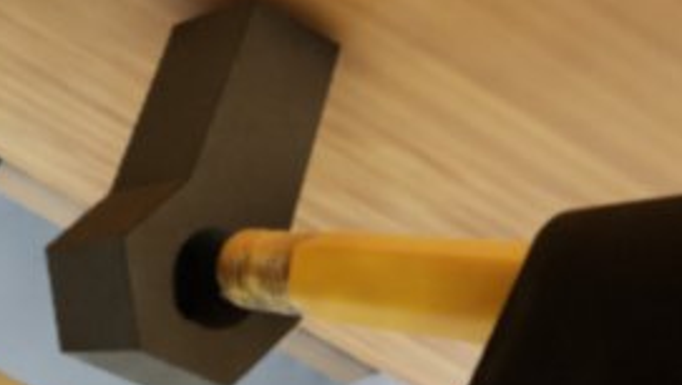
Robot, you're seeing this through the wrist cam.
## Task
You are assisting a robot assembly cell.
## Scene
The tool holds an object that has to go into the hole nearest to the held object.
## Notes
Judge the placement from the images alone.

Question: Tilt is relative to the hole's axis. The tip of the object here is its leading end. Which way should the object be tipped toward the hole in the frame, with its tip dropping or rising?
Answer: dropping
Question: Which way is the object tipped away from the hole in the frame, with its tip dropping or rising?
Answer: rising
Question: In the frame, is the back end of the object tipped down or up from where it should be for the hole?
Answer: down
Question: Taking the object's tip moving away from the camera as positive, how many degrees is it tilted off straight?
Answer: 4°
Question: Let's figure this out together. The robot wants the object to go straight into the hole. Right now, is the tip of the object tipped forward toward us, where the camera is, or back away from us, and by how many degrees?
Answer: Back away from us, 4 degrees.
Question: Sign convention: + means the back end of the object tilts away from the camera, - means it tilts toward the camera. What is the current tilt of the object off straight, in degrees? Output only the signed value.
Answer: -4
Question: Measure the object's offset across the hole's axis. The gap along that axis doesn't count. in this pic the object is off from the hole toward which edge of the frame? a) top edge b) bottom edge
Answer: a
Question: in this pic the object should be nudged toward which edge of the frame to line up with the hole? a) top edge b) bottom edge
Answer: b
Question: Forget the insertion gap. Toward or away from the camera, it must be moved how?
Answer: Away from the camera
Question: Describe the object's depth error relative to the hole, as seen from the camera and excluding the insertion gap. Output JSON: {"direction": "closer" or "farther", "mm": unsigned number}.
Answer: {"direction": "closer", "mm": 4.9}
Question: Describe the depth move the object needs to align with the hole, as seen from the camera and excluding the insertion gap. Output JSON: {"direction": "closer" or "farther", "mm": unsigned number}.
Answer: {"direction": "farther", "mm": 4.9}
